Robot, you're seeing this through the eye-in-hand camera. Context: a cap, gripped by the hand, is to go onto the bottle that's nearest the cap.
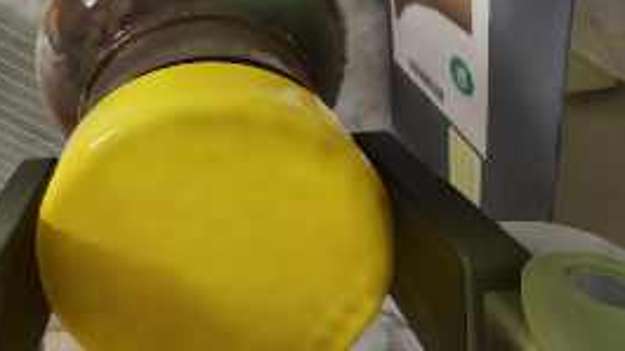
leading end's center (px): [205, 204]
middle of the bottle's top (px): [204, 165]
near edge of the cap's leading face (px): [183, 61]
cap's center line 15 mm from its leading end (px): [214, 269]
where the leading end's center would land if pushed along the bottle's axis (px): [201, 178]
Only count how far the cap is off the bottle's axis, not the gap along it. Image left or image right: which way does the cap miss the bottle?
Image left
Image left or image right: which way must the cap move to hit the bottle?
Image right
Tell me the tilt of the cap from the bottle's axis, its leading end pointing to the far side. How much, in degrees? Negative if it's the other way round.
10
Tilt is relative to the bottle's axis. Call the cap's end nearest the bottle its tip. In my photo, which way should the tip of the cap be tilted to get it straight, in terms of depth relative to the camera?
Toward the camera
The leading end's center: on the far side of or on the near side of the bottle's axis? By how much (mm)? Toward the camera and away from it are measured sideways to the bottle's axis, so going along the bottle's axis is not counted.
far side, 3.1 mm
